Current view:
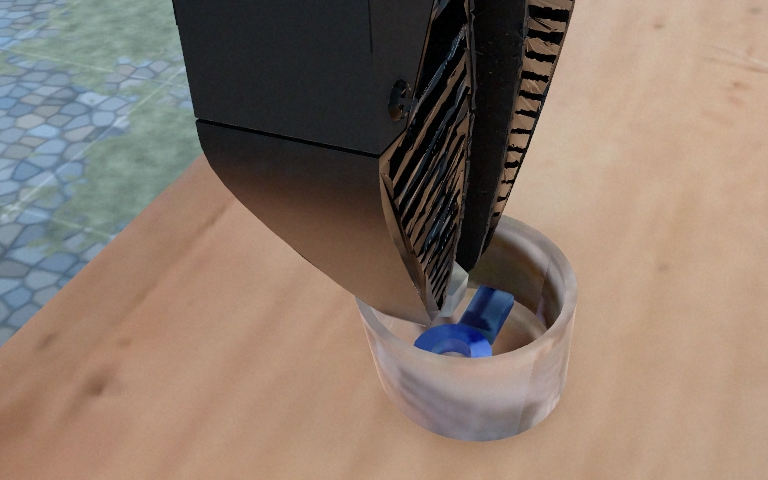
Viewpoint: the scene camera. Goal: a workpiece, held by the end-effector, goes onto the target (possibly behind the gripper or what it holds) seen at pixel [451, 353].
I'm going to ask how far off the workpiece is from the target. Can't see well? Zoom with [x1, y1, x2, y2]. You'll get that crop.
[310, 220, 520, 430]
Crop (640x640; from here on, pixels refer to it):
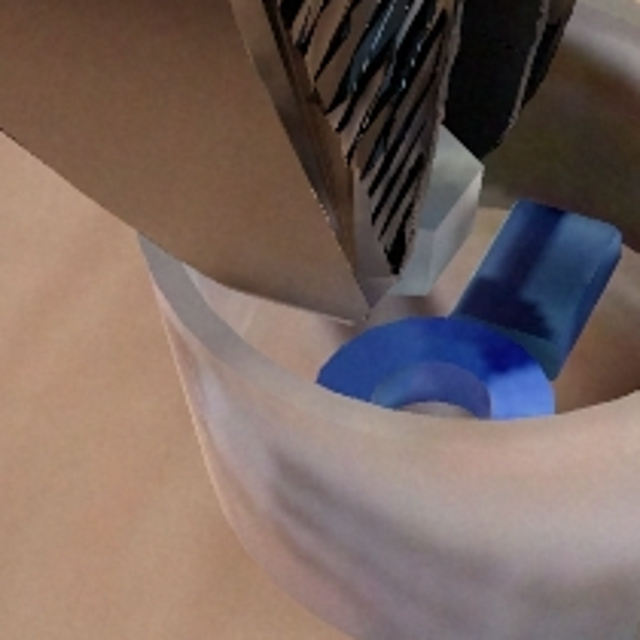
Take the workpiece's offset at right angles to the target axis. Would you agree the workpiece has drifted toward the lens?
Yes
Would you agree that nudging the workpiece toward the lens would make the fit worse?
Yes
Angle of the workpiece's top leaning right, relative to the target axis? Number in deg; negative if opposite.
6.3
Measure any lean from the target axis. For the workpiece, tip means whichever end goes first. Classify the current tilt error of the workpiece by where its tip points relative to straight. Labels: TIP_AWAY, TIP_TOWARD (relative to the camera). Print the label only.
TIP_TOWARD
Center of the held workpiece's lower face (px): [363, 227]
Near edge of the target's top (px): [433, 502]
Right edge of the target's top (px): [556, 405]
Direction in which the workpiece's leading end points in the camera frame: [-0.06, 0.78, 0.62]
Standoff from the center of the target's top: 19.8 mm
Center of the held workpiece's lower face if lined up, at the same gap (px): [432, 183]
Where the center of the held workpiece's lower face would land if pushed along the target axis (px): [368, 449]
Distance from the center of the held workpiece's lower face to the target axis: 5.5 mm
